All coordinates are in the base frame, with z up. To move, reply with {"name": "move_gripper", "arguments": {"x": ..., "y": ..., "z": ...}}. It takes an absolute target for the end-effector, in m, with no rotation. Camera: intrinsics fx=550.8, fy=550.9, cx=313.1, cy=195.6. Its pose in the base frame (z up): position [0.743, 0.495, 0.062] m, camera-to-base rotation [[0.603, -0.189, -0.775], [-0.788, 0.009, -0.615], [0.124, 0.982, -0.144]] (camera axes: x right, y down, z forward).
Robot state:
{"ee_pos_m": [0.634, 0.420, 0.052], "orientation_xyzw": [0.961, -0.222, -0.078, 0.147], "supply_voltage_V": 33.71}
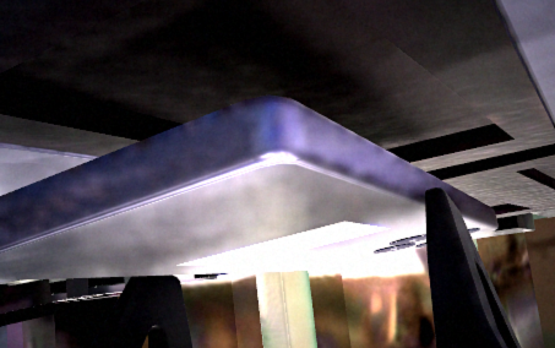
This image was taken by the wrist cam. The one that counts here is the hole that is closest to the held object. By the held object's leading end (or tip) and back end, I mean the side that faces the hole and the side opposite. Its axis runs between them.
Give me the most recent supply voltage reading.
33.71 V
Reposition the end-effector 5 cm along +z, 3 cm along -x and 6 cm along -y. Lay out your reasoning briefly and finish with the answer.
Now at [0.634, 0.420, 0.052]
Move by [-0.030, -0.060, 0.050]
x: 0.634 - 0.030 = 0.604
y: 0.420 - 0.060 = 0.360
z: 0.052 + 0.050 = 0.102
Answer: {"name": "move_gripper", "arguments": {"x": 0.604, "y": 0.360, "z": 0.102}}
